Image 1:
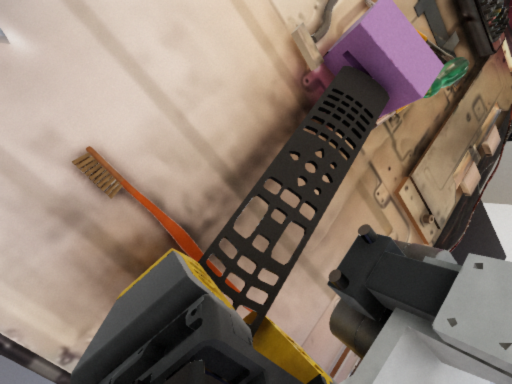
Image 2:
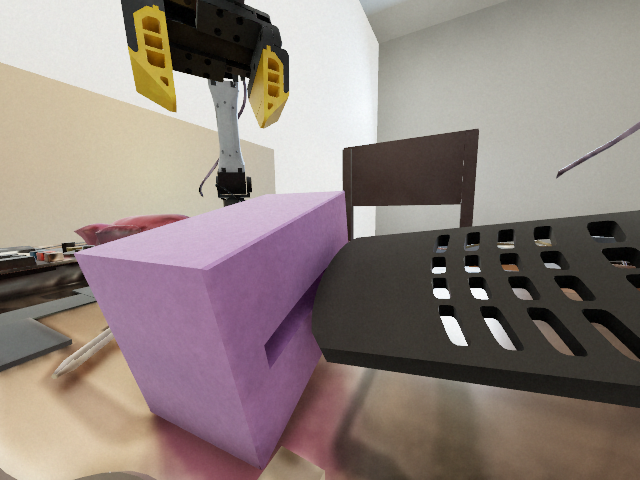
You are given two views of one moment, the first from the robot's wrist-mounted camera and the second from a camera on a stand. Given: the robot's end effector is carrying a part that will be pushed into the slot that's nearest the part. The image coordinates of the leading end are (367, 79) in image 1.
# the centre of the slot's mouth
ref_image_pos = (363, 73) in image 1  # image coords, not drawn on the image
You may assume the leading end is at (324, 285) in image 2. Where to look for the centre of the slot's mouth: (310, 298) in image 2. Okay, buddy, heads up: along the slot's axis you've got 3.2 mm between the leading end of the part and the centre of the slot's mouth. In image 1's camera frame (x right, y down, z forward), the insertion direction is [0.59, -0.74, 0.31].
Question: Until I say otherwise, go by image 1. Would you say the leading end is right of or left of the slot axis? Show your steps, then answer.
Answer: Leading end at (367, 79), slot at (363, 73)
Gap along the axis ≈ 3.2 mm
Pushed straight in, it lands at (369, 77)
Its miss has a component of 6.6 px right
Scale that way ≈ 1.12 px/mm
Offset = 6.6 / 1.12 = 5.9 mm
Answer: Right

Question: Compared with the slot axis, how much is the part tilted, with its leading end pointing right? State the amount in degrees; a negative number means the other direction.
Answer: -3

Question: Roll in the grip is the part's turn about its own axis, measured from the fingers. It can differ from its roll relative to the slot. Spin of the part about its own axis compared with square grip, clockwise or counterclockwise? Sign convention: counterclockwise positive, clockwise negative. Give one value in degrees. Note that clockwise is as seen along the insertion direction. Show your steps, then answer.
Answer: Across its leading end, its midline runs from (355, 70) to (380, 87)
Square in the fingers, that would run from (360, 66) to (374, 91)
So it's rolled about 26° counterclockwise
Answer: 26

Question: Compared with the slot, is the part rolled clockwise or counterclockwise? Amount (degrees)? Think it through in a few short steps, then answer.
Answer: Across its leading end, its midline runs from (355, 70) to (380, 87)
Matched to the slot, that would run from (357, 68) to (377, 90)
So it's rolled about 14° counterclockwise
Answer: Counterclockwise, 14 degrees

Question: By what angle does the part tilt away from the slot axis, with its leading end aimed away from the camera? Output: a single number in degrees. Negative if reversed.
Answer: 7

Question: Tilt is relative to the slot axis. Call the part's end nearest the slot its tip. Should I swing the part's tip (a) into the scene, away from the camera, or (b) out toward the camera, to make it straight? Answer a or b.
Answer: b

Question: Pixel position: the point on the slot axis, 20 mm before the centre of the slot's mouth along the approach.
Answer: (352, 87)

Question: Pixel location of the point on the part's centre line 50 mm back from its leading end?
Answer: (345, 114)

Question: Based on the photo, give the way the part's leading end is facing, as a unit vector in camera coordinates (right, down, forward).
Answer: [0.53, -0.73, 0.42]

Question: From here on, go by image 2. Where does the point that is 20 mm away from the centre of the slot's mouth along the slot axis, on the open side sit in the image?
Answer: (369, 307)

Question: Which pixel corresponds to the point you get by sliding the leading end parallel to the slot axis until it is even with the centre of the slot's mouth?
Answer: (316, 284)

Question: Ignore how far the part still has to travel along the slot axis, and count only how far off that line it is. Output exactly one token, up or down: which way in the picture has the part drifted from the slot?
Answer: up
